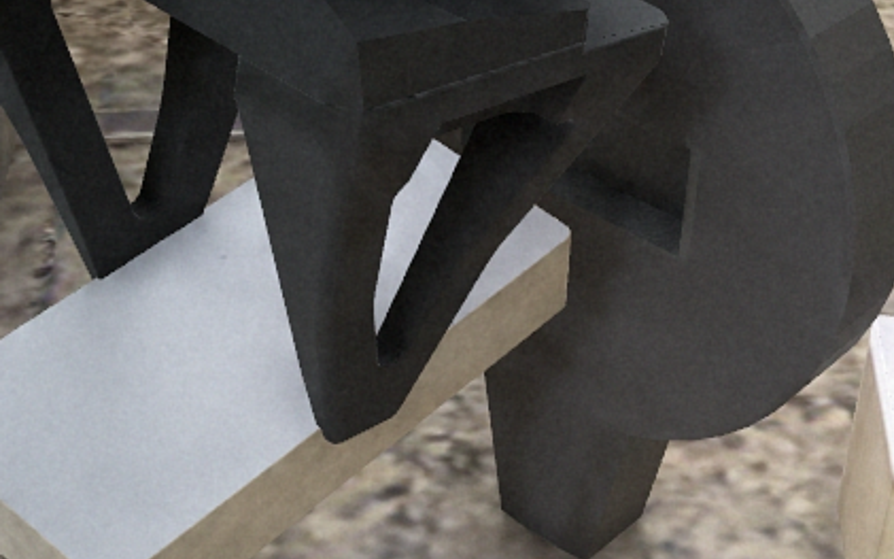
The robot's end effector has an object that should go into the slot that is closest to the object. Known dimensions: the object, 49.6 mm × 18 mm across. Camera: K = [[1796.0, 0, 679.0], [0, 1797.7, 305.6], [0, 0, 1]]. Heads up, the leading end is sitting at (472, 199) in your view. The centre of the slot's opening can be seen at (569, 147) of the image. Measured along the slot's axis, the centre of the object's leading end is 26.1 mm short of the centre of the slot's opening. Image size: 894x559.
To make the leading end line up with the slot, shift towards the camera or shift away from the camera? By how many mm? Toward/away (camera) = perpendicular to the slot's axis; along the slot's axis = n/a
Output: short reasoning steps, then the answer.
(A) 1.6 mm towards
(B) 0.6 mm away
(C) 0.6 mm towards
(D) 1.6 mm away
Leading end at (472, 199), slot at (569, 147)
Gap along the axis ≈ 26.1 mm
Pushed straight in, it lands at (563, 148)
Its miss has a component of 5.5 px away from the camera
Scale that way ≈ 3.52 px/mm
Offset = 5.5 / 3.52 = 1.6 mm
So: A

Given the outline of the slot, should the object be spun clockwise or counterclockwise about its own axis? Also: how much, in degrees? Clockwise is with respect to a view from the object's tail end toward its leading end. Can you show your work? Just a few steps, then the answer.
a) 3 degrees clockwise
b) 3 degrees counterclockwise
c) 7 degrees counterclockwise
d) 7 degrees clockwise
Across its leading end, its midline runs from (376, 136) to (573, 266)
Matched to the slot, that would run from (377, 147) to (573, 255)
So it's rolled about 7° clockwise
So: c

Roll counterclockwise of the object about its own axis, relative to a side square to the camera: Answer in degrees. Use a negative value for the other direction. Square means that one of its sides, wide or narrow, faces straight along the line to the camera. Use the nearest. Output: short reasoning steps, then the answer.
Across its leading end, its midline runs from (376, 136) to (573, 266)
Square to the camera, that would run from (392, 89) to (550, 308)
So it's rolled about 35° counterclockwise
So: 35

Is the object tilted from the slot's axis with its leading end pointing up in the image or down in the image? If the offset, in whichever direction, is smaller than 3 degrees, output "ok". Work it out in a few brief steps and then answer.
Leading end at (472, 199)
50 mm back along its center line: (265, 347)
If it were straight, that would be at (266, 316)
The difference has a component of 27.0 px down in the image
At about 6.08 px/mm, that's 27.0 / 6.08 = 4.4 mm
Its tail end leans asin(4.4 / 50) = 5° that way, so its leading end points up in the image
So: Up

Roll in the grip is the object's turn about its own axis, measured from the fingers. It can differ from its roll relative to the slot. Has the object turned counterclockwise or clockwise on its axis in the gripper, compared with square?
Clockwise

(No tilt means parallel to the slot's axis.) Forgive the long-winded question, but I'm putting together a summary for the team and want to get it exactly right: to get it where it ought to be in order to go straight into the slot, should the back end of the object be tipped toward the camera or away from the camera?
Toward

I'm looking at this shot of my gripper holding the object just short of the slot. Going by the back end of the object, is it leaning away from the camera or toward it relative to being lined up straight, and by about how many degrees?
Away from the camera, 7°

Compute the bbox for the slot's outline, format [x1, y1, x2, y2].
[461, 41, 691, 257]

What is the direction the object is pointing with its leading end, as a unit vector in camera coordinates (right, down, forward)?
[0.62, -0.53, 0.58]

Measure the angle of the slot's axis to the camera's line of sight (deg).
47

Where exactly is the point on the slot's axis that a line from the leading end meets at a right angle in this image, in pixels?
(478, 199)
